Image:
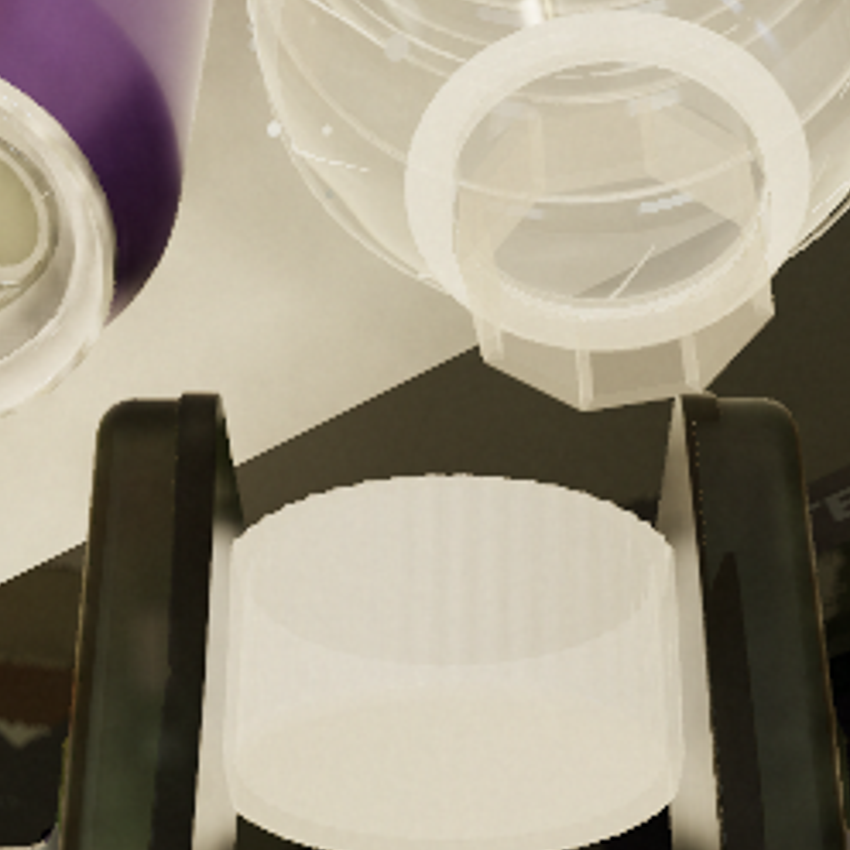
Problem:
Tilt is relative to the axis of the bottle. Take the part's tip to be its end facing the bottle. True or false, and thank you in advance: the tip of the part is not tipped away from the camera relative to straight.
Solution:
True

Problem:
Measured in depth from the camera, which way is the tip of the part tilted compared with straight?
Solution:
Toward the camera

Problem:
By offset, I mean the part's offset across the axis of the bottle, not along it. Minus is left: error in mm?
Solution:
-12.5 mm

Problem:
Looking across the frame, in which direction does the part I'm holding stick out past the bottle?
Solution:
To the left.

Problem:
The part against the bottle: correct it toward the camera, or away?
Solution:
away

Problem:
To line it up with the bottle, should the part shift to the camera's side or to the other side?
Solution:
the other side

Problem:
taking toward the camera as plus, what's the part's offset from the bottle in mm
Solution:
+0.8 mm
